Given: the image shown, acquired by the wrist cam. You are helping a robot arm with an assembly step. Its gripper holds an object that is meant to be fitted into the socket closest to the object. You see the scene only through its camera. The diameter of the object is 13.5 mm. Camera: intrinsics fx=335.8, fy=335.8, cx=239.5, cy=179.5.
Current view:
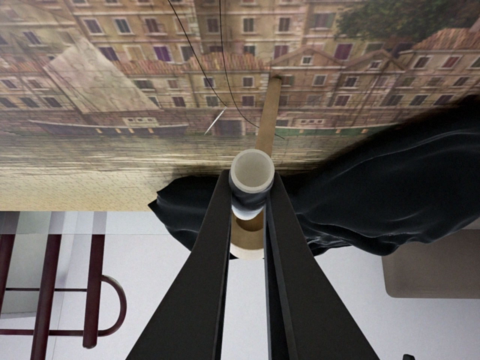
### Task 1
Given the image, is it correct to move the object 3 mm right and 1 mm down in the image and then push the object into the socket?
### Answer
Not yet. Tilt the object's back end 5 deg up in the image, pivoting on its leading end. Then make that move, and push it straight in.
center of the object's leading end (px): (246, 206)
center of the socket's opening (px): (252, 213)
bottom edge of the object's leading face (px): (246, 219)
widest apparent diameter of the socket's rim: 36 px
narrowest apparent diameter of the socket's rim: 34 px
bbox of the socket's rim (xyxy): [234, 196, 269, 231]
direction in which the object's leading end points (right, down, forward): [-0.02, 0.26, 0.97]
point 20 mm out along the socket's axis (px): (253, 201)
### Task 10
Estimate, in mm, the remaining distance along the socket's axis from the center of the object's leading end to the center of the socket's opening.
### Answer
Hard to tell when looking along the axis: about 0 to 12 mm. A look from the side would help.
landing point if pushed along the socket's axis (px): (245, 211)
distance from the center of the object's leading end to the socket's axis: 3 mm
